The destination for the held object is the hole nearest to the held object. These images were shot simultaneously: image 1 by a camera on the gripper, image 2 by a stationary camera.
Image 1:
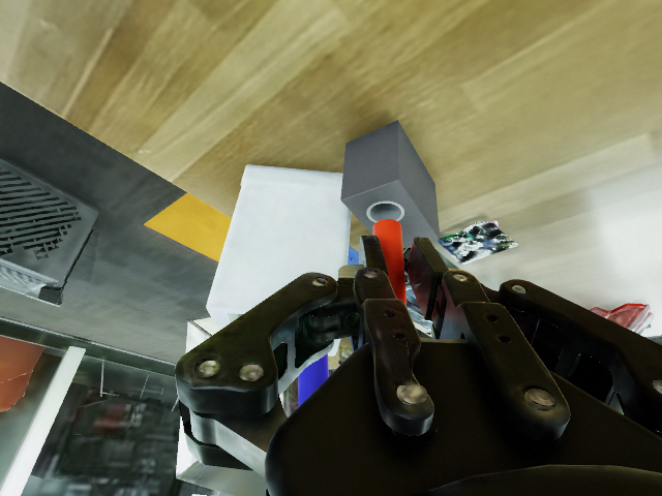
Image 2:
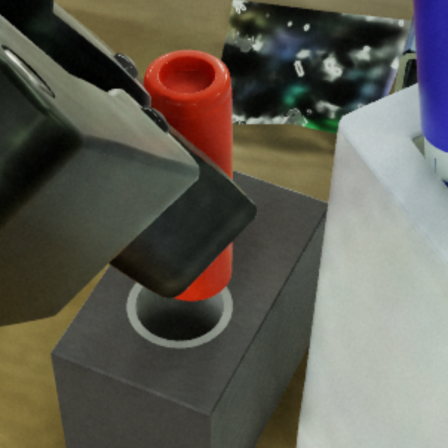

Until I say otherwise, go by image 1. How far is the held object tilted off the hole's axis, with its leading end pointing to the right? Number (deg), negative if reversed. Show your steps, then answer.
Leading end at [387, 226]
20 mm back along its center line: [388, 260]
If it were straight, that would be at [386, 260]
The difference has a component of 1.9 px to the right
At about 2.07 px/mm, that's 1.9 / 2.07 = 0.9 mm
Its rear end leans asin(0.9 / 20) = 3° that way, so its leading end points to the left
Answer: -3
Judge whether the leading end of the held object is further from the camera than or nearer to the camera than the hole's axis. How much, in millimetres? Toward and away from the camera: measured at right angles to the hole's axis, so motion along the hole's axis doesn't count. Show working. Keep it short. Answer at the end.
Image 1: leading end at [387, 226], hole at [385, 213]
Image 2: leading end at [191, 272], hole at [179, 305]
Let g be the gap along the axis, d the offset away from image 1's camera, and s the offset to the right in image 1
s ≈ 0.9 mm
In image 1 it looks 7.0 mm out along the axis: 0.79 g + 0.61 d = 7.0
In image 2 it looks 2.4 mm across the axis (right is positive): 0.8 d - 0.59 s = 2.4
Solving: g = 6.0 mm, d = 3.7 mm
Answer: further, 3.7 mm
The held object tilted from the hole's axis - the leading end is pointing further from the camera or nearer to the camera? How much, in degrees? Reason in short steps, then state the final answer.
If it were straight, the held object would be seen about 54° from end-on
It's seen about 56° from end-on
Its rear end leans 56 - 54 = 2° further from the camera, so its leading end points nearer to the camera
Answer: nearer, 2°
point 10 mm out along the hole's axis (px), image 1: [385, 228]
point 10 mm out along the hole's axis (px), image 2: [178, 270]
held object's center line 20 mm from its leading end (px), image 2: [189, 191]
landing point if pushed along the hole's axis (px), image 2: [192, 293]
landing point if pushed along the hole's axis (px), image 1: [387, 217]
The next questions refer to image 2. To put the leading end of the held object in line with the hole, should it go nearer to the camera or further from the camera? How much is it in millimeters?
nearer, 2.9 mm
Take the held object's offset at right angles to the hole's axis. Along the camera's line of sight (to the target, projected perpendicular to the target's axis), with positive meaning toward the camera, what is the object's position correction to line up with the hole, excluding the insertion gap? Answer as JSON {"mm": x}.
{"mm": 2.9}
